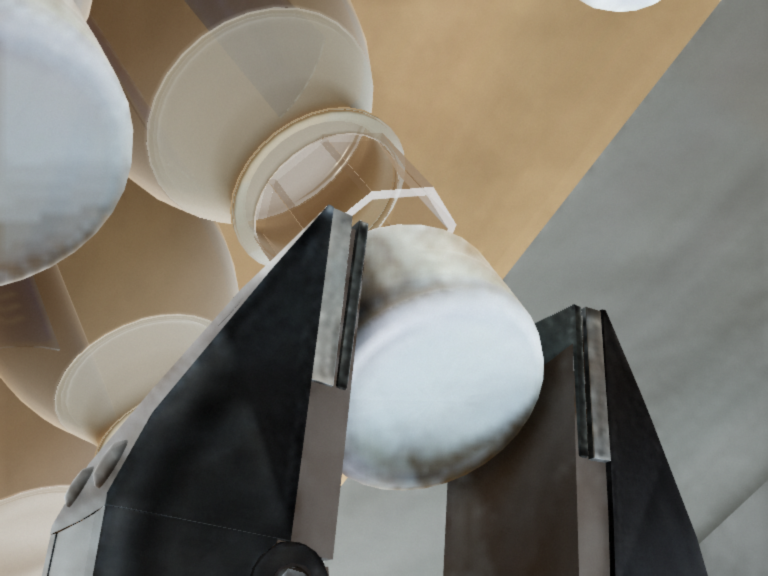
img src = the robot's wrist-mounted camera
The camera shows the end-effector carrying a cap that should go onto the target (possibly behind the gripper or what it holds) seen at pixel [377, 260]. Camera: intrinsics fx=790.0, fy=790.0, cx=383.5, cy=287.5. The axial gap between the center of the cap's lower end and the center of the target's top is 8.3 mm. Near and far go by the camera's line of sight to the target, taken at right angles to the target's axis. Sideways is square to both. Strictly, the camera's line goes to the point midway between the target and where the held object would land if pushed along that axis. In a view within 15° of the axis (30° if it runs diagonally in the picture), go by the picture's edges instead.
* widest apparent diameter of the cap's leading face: 227 px
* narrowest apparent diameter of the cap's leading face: 184 px
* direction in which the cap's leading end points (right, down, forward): [-0.27, -0.47, 0.84]
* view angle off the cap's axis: 36°
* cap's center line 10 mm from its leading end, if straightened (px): (429, 374)
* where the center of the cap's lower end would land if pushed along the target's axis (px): (365, 288)

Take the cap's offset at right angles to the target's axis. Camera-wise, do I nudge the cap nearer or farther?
nearer

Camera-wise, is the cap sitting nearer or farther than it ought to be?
farther

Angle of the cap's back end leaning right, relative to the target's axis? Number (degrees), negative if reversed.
-4

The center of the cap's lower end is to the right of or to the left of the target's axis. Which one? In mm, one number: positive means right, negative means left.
-4.0

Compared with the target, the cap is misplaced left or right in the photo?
Left

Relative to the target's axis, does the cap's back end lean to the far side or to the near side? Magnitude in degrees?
near side, 21°

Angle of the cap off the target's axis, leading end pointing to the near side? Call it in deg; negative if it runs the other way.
-21
